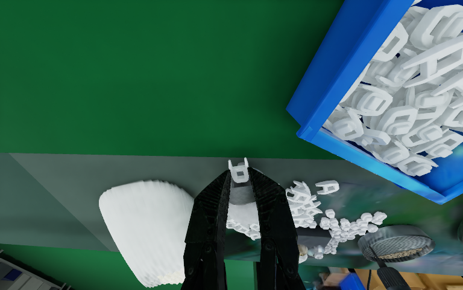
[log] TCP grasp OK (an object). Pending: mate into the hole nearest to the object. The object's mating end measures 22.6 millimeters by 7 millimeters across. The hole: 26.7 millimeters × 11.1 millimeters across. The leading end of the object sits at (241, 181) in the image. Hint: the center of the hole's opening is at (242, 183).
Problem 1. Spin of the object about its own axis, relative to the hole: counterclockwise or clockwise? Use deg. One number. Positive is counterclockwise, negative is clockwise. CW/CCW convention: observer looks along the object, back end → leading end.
1

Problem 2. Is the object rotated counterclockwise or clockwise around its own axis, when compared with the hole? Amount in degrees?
Counterclockwise, 1°

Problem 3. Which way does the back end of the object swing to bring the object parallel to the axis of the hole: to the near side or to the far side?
Near side

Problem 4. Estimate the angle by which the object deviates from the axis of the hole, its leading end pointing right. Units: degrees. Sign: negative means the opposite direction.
-2
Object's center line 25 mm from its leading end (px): (237, 163)
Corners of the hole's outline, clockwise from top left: (232, 181), (252, 178), (253, 185), (231, 188)
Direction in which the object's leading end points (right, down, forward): [0.21, 0.91, 0.36]
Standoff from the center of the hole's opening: 2.3 mm
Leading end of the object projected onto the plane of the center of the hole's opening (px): (242, 182)
